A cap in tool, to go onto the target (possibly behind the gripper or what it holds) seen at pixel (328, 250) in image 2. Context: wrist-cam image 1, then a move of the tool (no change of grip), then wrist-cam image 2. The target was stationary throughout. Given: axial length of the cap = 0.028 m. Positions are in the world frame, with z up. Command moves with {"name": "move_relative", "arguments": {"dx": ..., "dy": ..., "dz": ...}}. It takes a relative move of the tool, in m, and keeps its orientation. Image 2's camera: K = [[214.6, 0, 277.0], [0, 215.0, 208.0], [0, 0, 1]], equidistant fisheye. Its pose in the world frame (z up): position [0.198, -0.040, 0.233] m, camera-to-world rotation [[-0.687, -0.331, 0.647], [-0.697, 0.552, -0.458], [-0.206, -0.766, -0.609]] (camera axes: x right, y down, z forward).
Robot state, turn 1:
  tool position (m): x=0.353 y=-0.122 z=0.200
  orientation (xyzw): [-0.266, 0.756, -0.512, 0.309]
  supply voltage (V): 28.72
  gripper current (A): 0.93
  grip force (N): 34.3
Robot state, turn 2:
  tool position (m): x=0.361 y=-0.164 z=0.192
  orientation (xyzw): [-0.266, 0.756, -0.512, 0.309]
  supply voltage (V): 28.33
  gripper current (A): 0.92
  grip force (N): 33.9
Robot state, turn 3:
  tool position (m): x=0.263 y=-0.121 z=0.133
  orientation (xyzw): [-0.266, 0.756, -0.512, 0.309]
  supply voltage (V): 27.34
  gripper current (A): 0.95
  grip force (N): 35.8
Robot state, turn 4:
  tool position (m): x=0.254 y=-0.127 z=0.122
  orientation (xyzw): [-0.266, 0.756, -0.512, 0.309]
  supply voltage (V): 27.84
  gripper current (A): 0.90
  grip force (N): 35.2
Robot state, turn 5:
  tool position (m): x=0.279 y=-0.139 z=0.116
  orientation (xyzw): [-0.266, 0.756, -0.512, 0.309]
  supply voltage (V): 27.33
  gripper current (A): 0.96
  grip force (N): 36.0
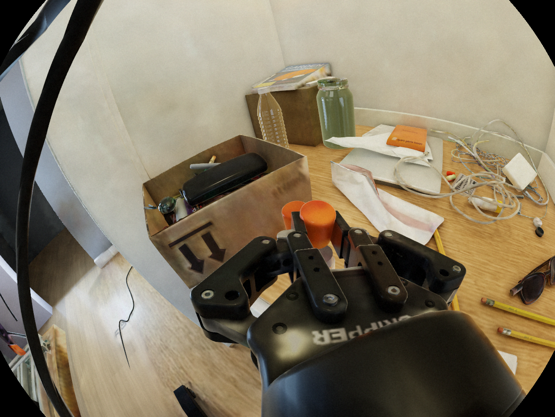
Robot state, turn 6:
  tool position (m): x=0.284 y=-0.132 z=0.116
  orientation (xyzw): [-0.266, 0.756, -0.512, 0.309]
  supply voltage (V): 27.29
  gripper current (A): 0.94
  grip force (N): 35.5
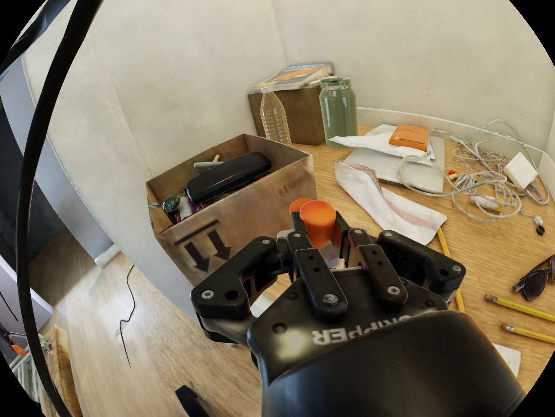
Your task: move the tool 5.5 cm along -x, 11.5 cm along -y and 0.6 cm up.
{"name": "move_relative", "arguments": {"dx": -0.055, "dy": -0.115, "dz": 0.006}}

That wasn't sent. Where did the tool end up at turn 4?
x=0.254 y=-0.127 z=0.122

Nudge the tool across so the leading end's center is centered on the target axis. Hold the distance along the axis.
{"name": "move_relative", "arguments": {"dx": -0.010, "dy": -0.005, "dz": 0.000}}
